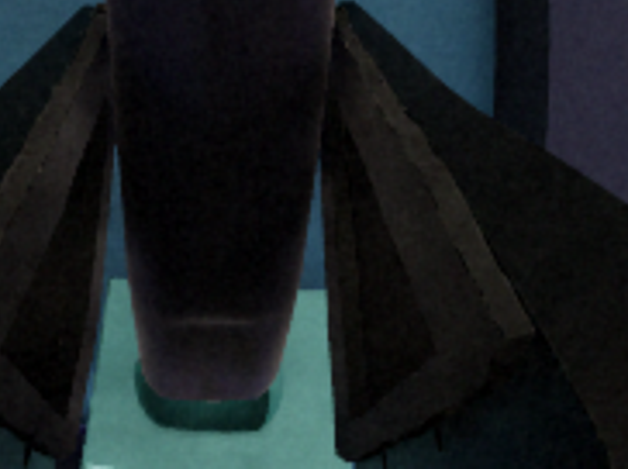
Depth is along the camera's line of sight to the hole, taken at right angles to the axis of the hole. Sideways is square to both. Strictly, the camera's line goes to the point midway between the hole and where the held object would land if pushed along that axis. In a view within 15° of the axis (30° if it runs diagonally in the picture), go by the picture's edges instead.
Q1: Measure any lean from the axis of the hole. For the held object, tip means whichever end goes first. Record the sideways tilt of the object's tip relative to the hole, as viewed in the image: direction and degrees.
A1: Right, 10°
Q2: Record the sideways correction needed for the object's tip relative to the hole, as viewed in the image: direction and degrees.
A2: Left, 10°
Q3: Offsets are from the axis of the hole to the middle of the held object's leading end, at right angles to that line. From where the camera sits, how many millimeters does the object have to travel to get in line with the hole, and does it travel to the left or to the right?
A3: 3 mm, to the right
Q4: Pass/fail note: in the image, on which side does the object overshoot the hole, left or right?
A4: Left
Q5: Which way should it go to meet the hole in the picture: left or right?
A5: Right
